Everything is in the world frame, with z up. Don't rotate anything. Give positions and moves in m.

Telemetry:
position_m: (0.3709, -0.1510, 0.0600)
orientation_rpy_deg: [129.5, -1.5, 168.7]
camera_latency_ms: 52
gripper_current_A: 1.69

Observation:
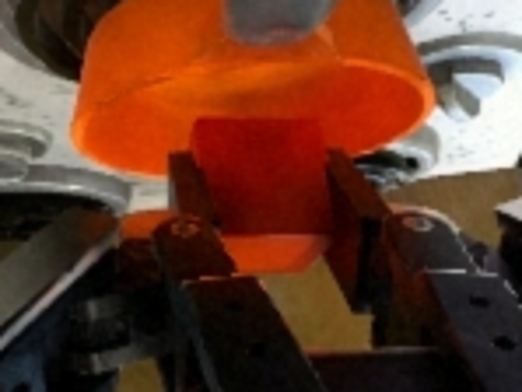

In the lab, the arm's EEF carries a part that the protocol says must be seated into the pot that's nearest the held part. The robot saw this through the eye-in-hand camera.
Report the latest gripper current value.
1.69 A
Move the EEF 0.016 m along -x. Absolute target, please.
(0.3549, -0.1510, 0.0600)
